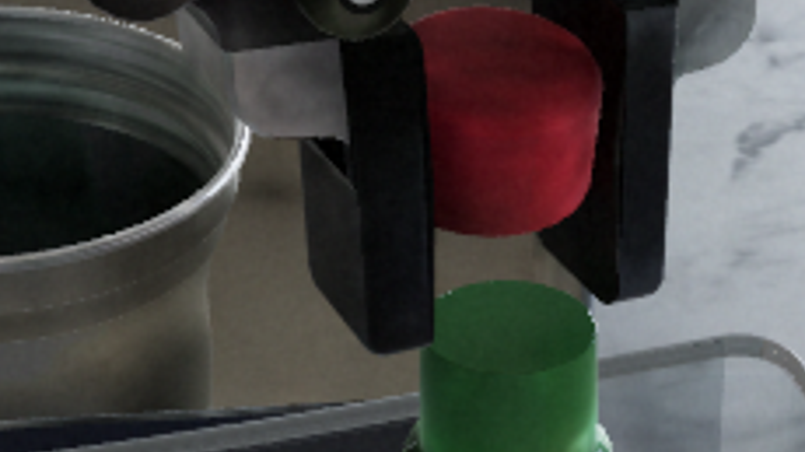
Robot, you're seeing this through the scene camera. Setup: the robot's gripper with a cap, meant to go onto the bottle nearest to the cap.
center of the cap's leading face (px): [484, 169]
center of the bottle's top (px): [508, 325]
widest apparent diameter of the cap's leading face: 214 px
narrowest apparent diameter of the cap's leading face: 132 px
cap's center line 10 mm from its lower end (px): [489, 95]
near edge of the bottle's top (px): [508, 375]
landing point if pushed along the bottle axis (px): [485, 336]
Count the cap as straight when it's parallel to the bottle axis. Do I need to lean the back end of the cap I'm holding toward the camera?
No.
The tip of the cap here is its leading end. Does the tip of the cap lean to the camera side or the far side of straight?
It leans to the far side, by 9°.
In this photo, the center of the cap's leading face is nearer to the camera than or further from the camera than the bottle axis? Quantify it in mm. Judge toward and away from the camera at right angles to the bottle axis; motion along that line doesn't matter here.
nearer, 2.4 mm
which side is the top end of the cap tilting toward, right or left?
right
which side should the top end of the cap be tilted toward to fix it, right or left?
left
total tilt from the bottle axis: 10°
